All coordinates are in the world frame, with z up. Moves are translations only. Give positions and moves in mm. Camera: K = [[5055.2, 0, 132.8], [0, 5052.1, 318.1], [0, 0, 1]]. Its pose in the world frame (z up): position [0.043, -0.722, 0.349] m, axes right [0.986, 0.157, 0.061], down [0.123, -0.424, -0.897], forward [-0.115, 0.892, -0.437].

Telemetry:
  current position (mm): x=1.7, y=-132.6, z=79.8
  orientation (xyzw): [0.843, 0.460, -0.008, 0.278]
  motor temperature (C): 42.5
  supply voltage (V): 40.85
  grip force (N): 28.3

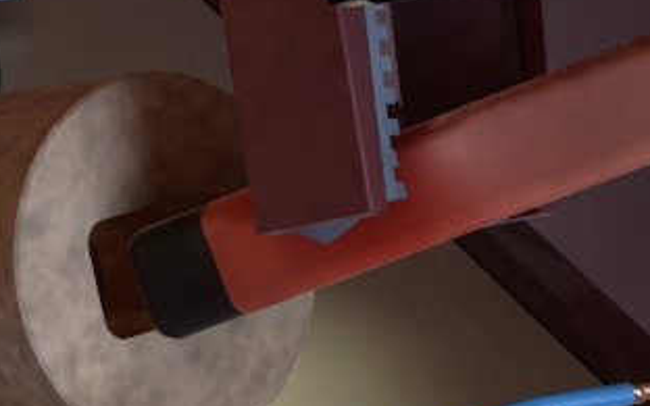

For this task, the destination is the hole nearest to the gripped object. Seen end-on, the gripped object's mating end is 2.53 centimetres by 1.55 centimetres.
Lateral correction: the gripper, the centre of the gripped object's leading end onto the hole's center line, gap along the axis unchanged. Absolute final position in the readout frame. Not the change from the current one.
x=1.1, y=-132.1, z=81.4
